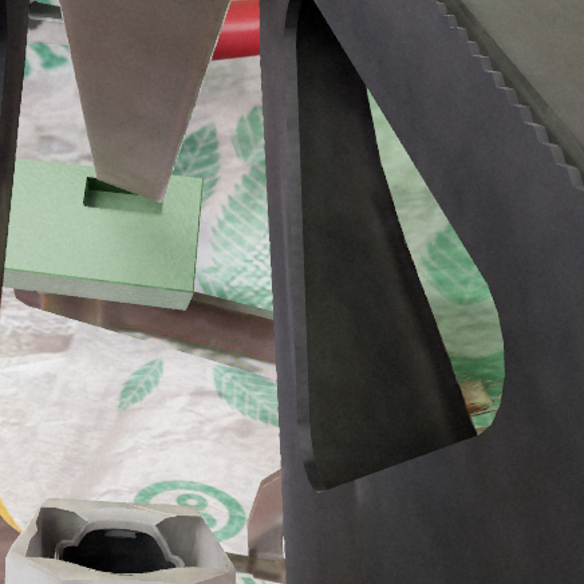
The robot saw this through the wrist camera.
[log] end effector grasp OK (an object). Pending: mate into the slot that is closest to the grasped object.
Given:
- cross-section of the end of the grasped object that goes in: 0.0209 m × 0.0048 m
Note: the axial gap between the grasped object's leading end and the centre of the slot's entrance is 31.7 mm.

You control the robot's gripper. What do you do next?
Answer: Tilt the object's rear end 7 deg to the far side, pivoting on its leading end. Roll it 15 deg counterclockwise, as seen from its rear end. Shift the object 2.3 mm left and 7.1 mm to the far side. Then push it straight in.
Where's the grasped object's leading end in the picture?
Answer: [131, 184]
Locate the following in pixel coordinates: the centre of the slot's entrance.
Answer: [123, 195]
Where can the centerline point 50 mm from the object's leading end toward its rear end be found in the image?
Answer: [132, 136]
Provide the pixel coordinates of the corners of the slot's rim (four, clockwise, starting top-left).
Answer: [86, 176], [164, 185], [161, 215], [82, 206]
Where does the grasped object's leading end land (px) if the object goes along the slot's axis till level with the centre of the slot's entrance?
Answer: [130, 215]
